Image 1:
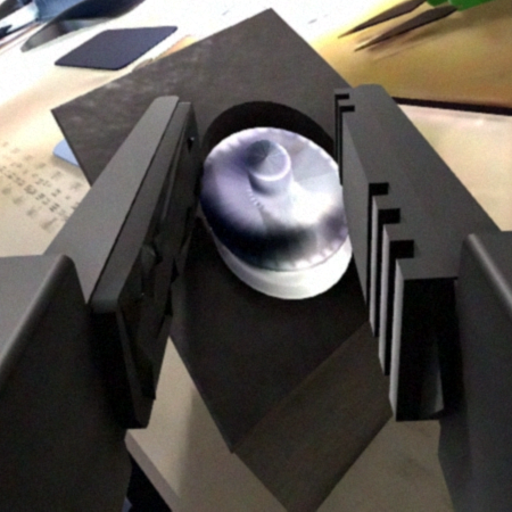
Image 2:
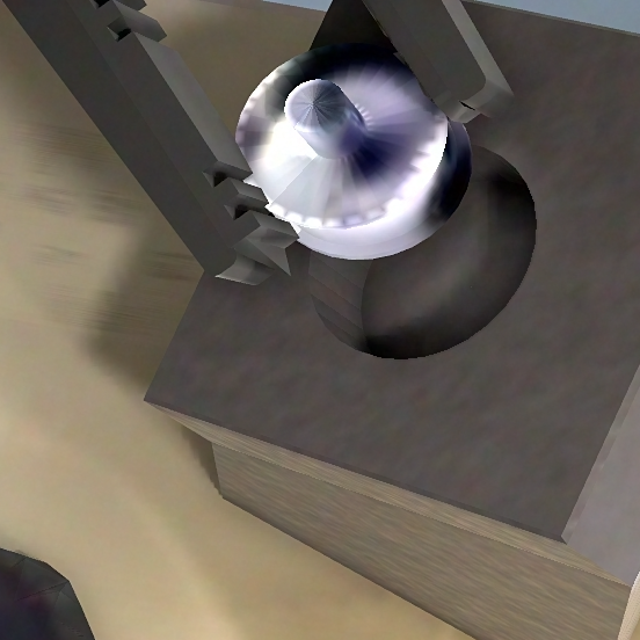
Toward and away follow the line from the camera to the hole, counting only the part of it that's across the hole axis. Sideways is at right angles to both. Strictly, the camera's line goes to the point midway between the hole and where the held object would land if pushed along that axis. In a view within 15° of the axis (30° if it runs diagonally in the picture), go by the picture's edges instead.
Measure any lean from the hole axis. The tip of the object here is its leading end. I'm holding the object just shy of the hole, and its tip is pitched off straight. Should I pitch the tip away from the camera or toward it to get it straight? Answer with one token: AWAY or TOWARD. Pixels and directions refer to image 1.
AWAY
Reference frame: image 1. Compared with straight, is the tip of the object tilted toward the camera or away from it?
The tip is tilted 5° toward the camera.
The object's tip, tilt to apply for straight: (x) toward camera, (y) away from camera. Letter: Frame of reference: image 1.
y
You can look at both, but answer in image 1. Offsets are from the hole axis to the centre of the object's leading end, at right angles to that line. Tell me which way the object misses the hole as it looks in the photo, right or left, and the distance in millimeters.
Right, 2.8 millimeters
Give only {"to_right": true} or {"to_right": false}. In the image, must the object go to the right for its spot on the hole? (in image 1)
{"to_right": false}
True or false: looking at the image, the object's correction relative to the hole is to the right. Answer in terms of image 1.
False
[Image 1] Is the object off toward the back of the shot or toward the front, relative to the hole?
Toward the front
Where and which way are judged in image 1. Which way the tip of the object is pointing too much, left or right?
It points too much to the right.
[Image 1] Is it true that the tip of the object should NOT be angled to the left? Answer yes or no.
no
